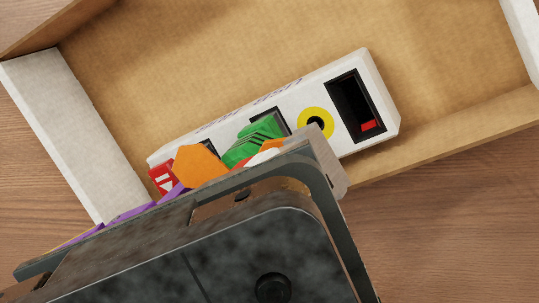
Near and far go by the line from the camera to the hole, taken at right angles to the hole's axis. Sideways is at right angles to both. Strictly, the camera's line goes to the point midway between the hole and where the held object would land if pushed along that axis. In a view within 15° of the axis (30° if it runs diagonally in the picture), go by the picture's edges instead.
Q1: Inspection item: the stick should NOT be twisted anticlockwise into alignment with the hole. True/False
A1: True

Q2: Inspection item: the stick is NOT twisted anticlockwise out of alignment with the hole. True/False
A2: False

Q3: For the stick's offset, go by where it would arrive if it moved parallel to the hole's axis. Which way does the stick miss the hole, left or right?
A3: left

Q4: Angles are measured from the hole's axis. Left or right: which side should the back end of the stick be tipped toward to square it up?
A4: Right

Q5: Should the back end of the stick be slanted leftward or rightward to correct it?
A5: It should be slanted rightward.

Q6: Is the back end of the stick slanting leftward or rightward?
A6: It slants leftward.

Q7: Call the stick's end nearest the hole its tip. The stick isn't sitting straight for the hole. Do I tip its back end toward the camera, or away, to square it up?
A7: Toward
